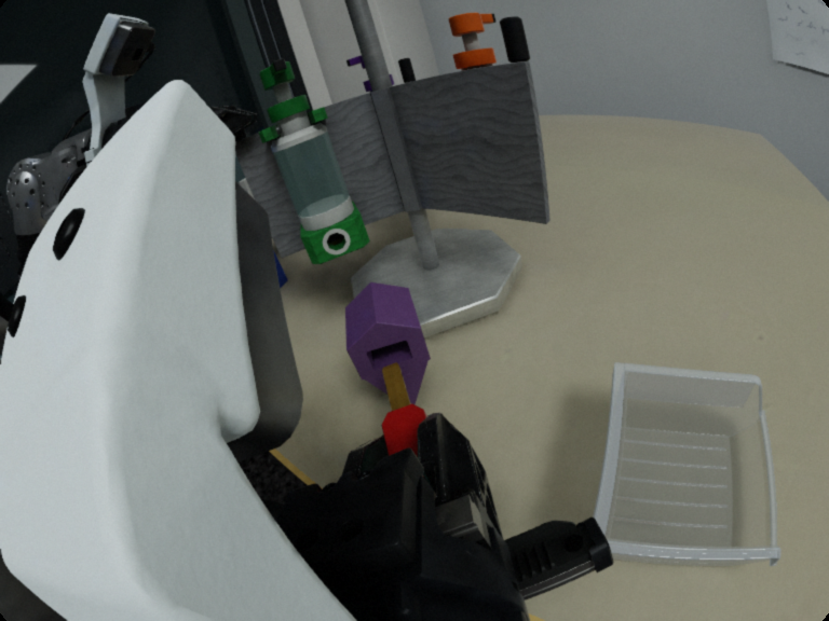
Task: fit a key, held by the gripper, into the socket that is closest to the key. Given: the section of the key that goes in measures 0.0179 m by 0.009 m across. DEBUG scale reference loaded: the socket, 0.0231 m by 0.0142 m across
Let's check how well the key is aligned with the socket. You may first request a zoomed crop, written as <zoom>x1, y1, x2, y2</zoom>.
<zoom>320, 300, 530, 510</zoom>
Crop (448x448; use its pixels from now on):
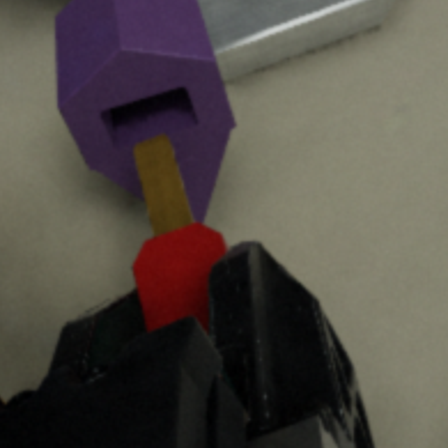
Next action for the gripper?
Tilt the key's tail end 3 degrees to the left and 7 degrees toward the viewer, pivoting on its leading end. Twist it 4 degrees clockwise, as seen from its tail end. Move the key 7 mm away from the viewer. Then push it straight in.
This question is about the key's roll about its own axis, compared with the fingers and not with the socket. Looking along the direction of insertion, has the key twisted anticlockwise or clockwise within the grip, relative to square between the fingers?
clockwise
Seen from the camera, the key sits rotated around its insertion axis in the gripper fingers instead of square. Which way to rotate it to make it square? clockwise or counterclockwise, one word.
counterclockwise
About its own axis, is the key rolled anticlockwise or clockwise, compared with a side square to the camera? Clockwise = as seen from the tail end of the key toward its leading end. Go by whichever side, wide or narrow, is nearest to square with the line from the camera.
Anticlockwise
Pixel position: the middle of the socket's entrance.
(149, 118)
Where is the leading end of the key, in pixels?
(150, 140)
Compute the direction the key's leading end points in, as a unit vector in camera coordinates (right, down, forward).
[-0.24, -0.64, 0.73]
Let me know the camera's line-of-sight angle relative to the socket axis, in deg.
42 degrees
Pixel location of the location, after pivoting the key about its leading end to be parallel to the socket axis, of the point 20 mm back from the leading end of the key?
(161, 201)
